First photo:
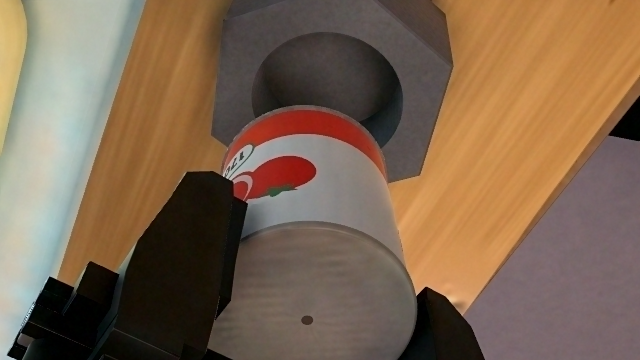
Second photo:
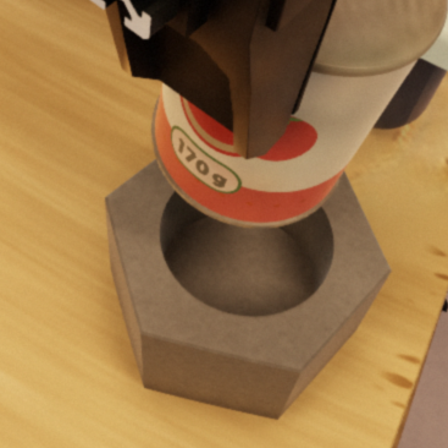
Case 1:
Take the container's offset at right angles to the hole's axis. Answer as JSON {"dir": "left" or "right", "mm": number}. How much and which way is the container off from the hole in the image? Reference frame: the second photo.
{"dir": "left", "mm": 4.8}
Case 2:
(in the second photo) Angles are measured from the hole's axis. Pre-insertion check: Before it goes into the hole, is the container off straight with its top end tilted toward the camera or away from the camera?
Its top end is tilted 6° toward the camera.
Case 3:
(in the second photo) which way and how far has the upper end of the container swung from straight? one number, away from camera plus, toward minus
-6°
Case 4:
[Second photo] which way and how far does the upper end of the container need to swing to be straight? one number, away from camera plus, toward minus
+6°
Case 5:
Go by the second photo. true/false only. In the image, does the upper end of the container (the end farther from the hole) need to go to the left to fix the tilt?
true
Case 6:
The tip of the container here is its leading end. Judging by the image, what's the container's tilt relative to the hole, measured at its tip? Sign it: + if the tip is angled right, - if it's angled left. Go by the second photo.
-6°
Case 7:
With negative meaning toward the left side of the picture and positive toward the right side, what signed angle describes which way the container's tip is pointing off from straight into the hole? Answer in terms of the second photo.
-6°
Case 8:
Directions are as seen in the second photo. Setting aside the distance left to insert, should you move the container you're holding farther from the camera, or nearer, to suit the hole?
Nearer
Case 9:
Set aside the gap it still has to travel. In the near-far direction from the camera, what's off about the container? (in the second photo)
It's too far from the camera.
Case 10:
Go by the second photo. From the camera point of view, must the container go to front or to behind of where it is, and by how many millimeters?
To front, 3.0 mm
